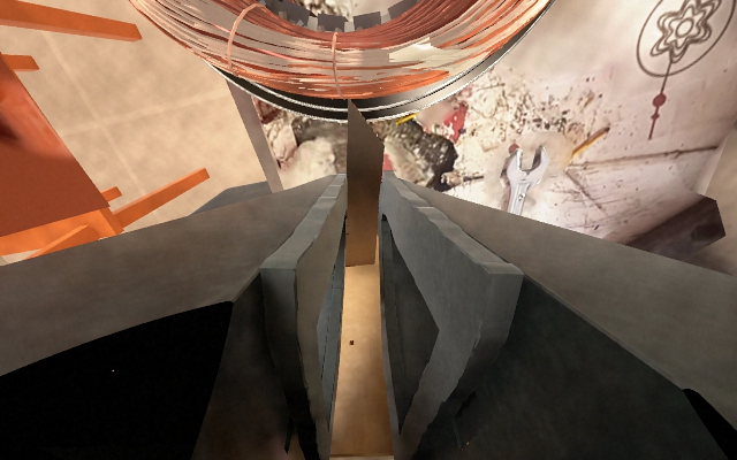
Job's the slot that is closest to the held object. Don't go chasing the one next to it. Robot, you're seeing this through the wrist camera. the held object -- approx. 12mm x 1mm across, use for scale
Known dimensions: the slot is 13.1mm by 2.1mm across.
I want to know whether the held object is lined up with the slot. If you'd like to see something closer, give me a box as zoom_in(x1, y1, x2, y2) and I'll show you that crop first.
zoom_in(260, 190, 390, 320)
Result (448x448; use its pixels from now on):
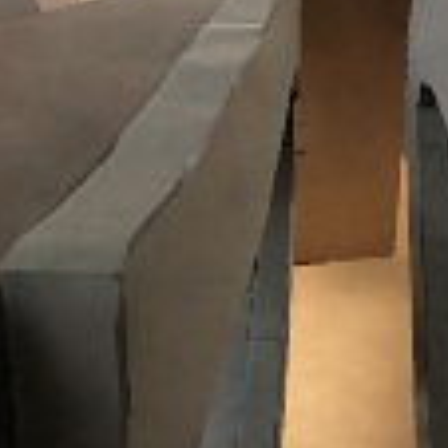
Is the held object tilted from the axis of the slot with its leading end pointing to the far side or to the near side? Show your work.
Leading end at (341, 255)
30 mm back along its center line: (346, 68)
If it were straight, that would be at (280, 58)
The difference has a component of 23.2 px to the near side
At about 6.89 px/mm, that's 23.2 / 6.89 = 3.4 mm
Its rear end leans asin(3.4 / 30) = 7° that way, so its leading end points to the far side
So: far side
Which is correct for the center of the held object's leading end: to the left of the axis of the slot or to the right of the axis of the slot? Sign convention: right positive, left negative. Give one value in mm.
+1.7
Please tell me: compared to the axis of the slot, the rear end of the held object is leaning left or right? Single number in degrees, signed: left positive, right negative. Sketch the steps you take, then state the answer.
Leading end at (341, 255)
30 mm back along its center line: (346, 68)
If it were straight, that would be at (280, 58)
The difference has a component of 59.0 px right
At about 10.82 px/mm, that's 59.0 / 10.82 = 5.5 mm
Its rear end leans asin(5.5 / 30) = 11° that way, so its leading end points left
So: -11
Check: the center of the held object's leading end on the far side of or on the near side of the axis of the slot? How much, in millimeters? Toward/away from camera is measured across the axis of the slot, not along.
3.9 mm to the near side
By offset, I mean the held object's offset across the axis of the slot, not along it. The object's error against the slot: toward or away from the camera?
Toward
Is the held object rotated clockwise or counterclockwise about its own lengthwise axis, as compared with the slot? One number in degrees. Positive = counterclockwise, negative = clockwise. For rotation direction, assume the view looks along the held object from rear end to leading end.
+4
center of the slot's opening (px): (326, 256)
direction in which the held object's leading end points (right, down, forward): [-0.04, 0.66, 0.75]
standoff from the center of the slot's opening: 4.0 mm
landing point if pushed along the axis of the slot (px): (348, 276)
